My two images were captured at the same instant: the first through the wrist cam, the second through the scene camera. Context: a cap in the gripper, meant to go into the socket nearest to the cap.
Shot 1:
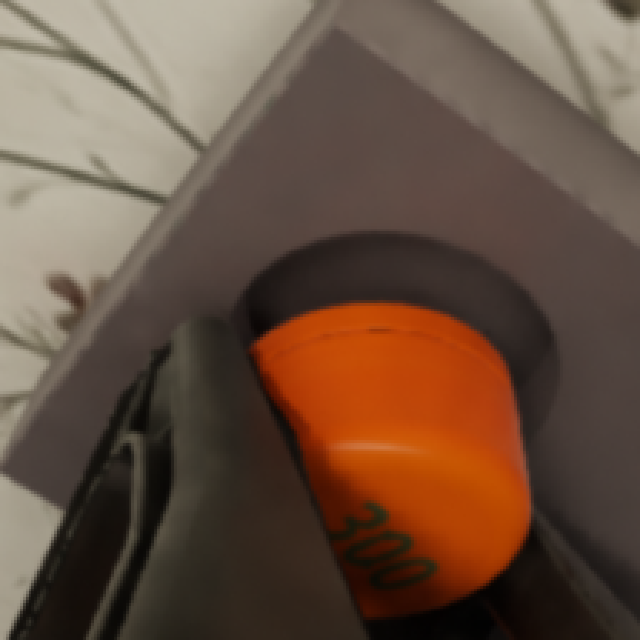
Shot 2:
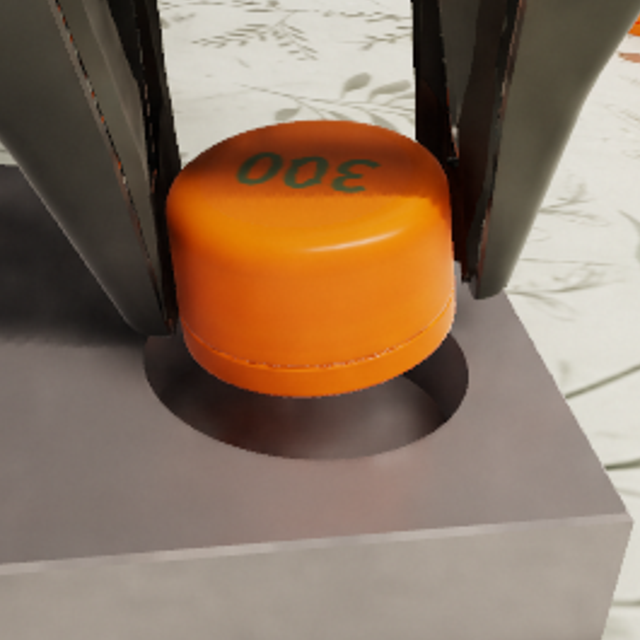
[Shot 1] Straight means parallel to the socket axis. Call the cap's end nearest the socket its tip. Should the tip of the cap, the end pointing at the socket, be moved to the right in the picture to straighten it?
Yes
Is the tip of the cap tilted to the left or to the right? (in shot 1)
The tip is tilted to the left.
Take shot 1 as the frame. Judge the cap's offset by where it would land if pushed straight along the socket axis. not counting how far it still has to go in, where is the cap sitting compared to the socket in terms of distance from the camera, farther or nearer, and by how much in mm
farther, 1.0 mm
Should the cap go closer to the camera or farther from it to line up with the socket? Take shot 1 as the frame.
Closer
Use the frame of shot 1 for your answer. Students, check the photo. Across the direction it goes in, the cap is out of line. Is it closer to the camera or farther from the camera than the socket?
Farther
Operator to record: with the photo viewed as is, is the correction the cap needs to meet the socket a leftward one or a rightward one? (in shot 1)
Rightward
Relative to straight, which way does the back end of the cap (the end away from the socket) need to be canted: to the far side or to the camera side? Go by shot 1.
Camera side
